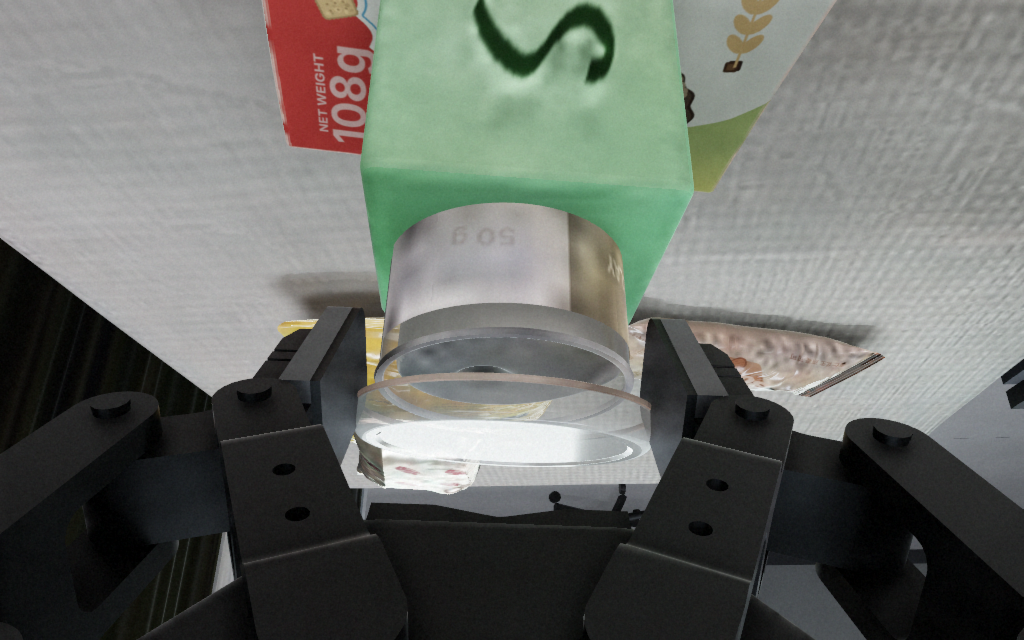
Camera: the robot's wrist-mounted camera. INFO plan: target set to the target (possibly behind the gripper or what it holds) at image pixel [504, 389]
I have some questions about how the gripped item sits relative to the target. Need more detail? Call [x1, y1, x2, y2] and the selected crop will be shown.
[210, 20, 830, 640]
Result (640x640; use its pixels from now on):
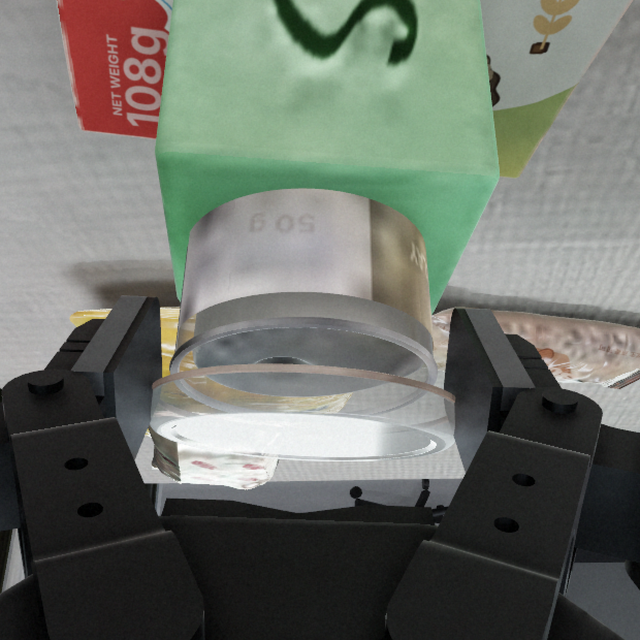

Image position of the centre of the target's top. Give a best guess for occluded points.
x=303, y=381

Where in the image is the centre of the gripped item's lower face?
x=304, y=402

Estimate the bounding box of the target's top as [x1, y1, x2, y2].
[168, 325, 439, 423]

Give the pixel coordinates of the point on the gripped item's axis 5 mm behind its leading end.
x=303, y=426

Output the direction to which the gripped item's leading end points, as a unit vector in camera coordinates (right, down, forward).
[0.05, -0.95, 0.31]

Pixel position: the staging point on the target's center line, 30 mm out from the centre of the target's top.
x=301, y=518

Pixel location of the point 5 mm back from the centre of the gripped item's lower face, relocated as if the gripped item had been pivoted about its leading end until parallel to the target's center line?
x=304, y=425

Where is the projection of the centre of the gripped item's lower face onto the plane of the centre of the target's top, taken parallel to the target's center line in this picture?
x=305, y=363

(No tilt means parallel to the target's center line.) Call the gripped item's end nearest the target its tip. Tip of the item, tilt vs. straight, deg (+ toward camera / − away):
8°

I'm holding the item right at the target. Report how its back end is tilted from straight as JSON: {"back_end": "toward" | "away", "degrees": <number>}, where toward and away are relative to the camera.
{"back_end": "away", "degrees": 8}

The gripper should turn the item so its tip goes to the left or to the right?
So the tip goes to the left.

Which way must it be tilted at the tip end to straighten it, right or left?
left

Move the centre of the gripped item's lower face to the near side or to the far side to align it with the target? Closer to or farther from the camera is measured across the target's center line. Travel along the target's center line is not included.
far side

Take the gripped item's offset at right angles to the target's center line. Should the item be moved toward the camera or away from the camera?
away from the camera
